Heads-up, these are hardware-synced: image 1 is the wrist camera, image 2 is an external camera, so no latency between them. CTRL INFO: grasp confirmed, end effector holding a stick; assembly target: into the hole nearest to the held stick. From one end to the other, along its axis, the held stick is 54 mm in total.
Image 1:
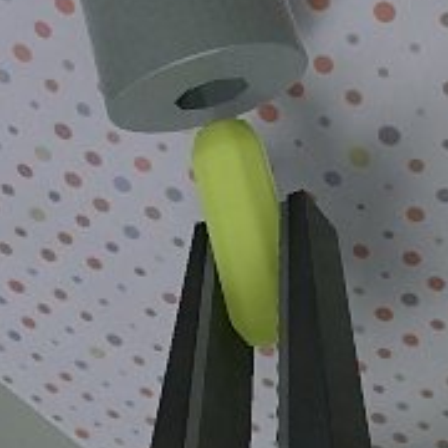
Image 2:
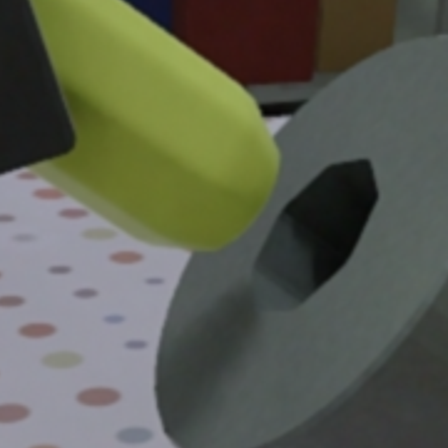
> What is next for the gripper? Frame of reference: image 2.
Tilt the stick's back end 4° nearer to the camera, pivoting on its leading end. Move the stick 0.14 cm toward the top of the picture and 0.11 cm nearer to the camera. Then guide it straight in.
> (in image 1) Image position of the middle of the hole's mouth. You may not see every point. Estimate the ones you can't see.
(212, 94)
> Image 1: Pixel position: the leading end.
(220, 124)
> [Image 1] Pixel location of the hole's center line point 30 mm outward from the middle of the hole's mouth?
(246, 206)
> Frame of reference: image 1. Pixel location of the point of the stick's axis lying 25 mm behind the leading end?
(245, 220)
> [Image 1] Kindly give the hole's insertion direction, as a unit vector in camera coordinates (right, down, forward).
[-0.30, -0.91, 0.29]
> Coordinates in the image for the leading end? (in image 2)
(246, 202)
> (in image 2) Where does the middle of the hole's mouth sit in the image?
(312, 234)
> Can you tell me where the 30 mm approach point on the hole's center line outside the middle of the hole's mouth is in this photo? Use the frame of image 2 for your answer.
(90, 71)
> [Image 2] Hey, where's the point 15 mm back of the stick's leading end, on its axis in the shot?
(130, 123)
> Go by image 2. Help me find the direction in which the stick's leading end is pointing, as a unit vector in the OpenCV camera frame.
[0.76, 0.54, 0.34]
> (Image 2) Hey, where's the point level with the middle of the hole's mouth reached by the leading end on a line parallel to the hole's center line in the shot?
(300, 242)
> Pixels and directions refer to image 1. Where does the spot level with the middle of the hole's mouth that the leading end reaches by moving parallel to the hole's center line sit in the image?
(212, 96)
